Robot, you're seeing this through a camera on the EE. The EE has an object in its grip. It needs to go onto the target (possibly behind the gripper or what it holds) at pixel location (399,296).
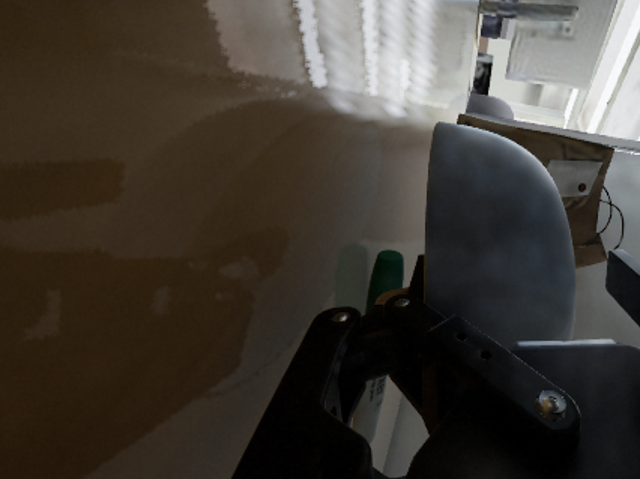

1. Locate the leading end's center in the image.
(440, 262)
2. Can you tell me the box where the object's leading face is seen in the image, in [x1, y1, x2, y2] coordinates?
[422, 122, 447, 445]
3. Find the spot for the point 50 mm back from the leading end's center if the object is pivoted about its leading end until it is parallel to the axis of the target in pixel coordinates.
(518, 276)
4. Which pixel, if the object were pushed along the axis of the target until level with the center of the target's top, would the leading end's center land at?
(408, 256)
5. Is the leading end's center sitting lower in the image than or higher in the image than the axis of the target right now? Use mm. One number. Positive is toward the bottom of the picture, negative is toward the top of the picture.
-24
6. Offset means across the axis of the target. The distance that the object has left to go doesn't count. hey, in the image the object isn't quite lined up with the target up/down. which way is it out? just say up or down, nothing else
up
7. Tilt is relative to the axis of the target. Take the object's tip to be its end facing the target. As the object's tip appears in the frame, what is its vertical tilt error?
Tip tilted down
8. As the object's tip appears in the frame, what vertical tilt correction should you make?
Tip tilted up
